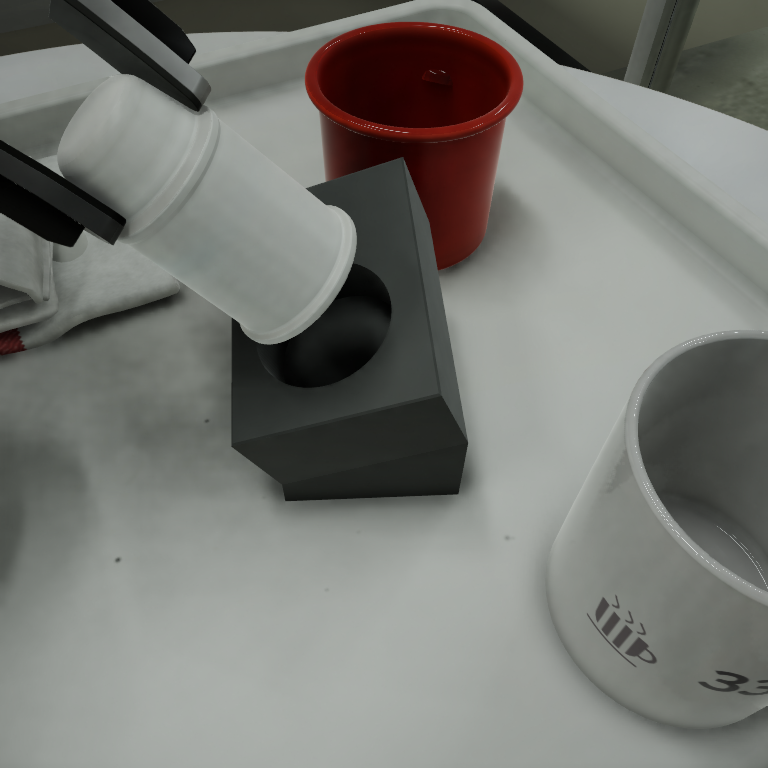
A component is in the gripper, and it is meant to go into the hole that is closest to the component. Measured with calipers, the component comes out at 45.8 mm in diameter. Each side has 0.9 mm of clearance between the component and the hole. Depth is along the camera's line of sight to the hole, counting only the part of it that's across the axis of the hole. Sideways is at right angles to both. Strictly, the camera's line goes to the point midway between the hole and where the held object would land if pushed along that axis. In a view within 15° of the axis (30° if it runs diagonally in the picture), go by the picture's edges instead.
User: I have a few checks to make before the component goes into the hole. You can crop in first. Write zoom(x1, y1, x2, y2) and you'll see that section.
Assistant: zoom(0, 30, 450, 480)
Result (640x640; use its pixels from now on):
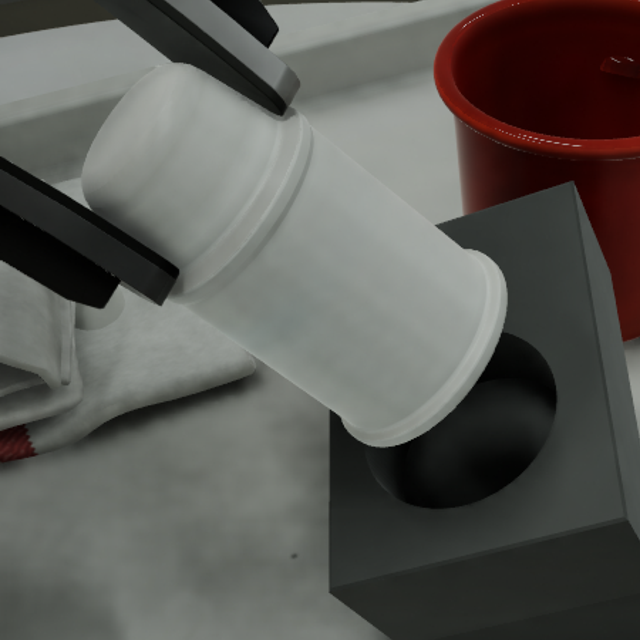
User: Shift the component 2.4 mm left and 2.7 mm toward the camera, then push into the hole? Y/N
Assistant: No. That move goes the wrong way. Tilt the component's tail end 14.9° right and 14.9° toward the camera, pivoting on its leading end. Move the component 2.4 mm left and 2.7 mm away from the camera. Then slide it straight in.
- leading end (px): x=423, y=349
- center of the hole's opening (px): x=458, y=415
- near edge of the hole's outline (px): x=508, y=484
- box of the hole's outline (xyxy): [364, 330, 556, 508]
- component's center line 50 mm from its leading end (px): x=222, y=198
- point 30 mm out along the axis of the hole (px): x=402, y=340
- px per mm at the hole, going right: 4.3
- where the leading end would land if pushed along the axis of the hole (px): x=472, y=416
